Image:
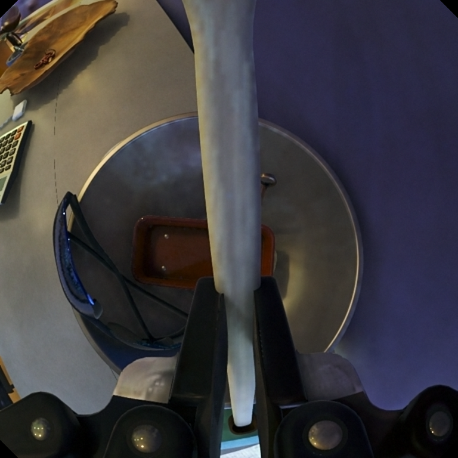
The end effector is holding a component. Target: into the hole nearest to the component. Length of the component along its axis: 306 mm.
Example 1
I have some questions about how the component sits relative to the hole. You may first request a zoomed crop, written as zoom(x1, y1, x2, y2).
zoom(210, 358, 310, 458)
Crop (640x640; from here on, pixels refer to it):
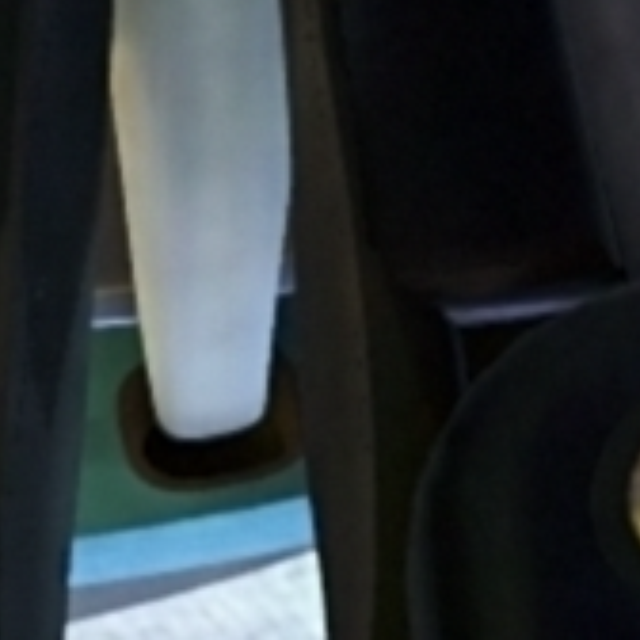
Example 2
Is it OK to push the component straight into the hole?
Yes. It's lined up and straight, so guide it straight in.
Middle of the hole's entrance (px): (213, 416)
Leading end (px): (209, 402)
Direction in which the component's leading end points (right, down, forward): [0.06, 0.93, 0.36]
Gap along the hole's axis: 0.9 mm
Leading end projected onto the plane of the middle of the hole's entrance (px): (209, 404)
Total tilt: 1°
